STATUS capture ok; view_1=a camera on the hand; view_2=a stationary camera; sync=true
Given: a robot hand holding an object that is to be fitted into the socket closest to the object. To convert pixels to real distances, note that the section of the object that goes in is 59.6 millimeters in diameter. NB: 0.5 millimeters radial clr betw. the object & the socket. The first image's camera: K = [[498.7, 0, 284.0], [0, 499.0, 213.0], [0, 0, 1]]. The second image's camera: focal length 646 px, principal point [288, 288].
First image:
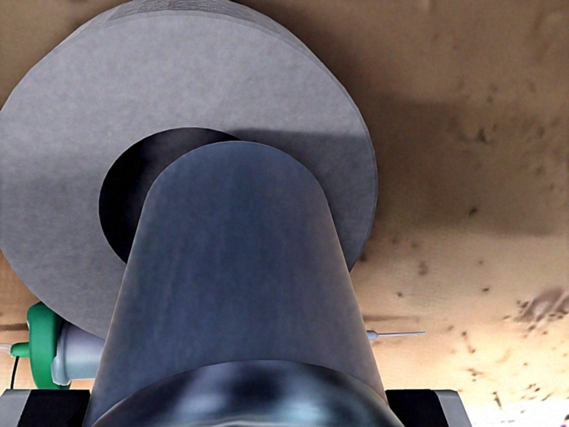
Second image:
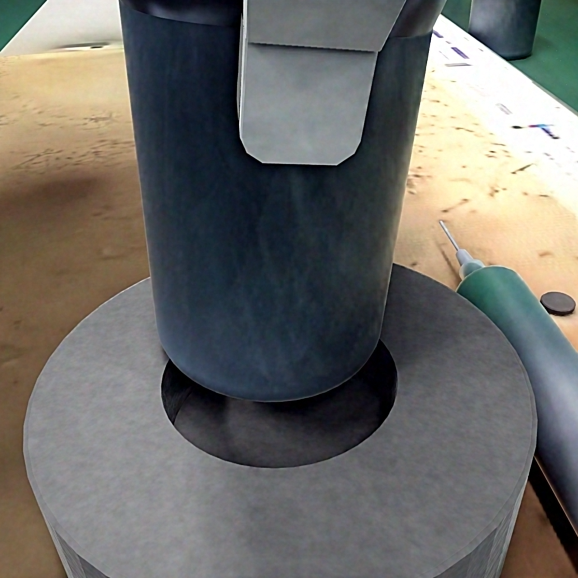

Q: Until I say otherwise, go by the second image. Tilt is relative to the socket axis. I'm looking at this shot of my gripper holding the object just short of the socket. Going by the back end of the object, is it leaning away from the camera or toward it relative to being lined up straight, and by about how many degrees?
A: Toward the camera, 3°

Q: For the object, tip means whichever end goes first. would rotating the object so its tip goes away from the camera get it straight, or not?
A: no

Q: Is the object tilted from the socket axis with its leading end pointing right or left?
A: left

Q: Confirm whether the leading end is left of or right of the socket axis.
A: left

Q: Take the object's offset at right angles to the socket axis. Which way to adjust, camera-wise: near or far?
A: Near.

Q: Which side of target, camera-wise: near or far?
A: Far.
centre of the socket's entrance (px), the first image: [194, 214]
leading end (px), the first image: [237, 220]
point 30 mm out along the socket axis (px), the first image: [194, 266]
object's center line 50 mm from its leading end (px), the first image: [239, 334]
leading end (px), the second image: [269, 324]
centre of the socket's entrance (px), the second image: [279, 373]
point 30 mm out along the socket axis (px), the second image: [274, 278]
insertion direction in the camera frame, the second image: [0.03, 0.82, 0.58]
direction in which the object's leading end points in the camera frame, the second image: [-0.04, 0.78, 0.62]
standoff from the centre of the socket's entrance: 5.6 mm
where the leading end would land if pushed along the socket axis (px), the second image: [270, 340]
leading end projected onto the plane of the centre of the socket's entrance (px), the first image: [236, 211]
